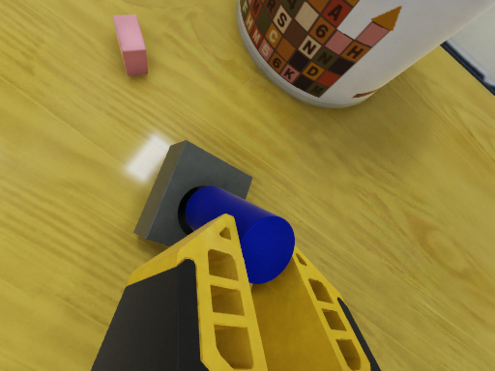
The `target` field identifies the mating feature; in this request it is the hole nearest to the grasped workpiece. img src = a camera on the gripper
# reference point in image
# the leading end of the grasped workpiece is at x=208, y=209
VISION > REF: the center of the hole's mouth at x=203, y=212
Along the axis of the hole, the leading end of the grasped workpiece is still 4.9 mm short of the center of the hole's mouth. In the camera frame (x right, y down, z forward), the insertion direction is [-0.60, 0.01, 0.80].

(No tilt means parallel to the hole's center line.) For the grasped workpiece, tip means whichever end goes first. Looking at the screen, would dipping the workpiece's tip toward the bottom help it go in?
Yes
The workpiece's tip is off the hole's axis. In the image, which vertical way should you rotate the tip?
Down
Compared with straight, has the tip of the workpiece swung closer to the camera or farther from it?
farther
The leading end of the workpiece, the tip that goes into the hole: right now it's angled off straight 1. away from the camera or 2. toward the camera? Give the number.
1
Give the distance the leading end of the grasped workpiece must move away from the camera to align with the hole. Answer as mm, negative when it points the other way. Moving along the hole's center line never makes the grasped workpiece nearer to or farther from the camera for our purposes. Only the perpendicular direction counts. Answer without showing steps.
-0.5
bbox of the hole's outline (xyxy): [177, 185, 226, 239]
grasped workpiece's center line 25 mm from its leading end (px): x=229, y=224
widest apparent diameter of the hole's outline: 54 px
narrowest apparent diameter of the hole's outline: 48 px
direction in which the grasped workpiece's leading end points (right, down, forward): [-0.52, -0.21, 0.83]
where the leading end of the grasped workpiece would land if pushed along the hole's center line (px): x=204, y=209
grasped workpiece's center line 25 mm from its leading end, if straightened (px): x=233, y=212
